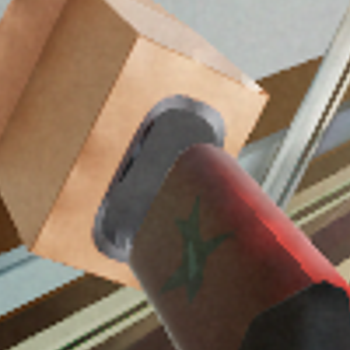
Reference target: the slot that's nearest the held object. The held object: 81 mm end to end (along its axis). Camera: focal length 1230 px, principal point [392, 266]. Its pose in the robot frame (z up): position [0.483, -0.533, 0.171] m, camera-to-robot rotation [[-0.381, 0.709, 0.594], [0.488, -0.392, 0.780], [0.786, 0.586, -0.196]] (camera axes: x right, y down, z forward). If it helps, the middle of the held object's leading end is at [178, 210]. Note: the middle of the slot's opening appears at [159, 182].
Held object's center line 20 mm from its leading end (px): [219, 265]
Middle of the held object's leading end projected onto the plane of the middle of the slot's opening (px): [142, 163]
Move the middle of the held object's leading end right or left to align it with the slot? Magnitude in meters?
Right, 0.002 m
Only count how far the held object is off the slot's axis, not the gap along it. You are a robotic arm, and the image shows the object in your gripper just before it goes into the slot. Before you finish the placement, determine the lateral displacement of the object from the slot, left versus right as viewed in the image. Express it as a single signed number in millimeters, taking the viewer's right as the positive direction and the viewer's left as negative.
-2 mm
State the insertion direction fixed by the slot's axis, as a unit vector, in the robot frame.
[0.35, 0.58, -0.74]
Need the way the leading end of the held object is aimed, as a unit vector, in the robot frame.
[0.34, 0.59, -0.73]
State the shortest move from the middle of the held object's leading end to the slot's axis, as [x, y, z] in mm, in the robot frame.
[2.9, 2.0, 3.0]
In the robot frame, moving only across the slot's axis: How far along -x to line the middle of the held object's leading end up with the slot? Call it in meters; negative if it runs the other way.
-0.003
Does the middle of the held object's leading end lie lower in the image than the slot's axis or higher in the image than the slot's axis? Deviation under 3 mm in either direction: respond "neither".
Higher
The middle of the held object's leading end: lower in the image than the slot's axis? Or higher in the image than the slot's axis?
Higher
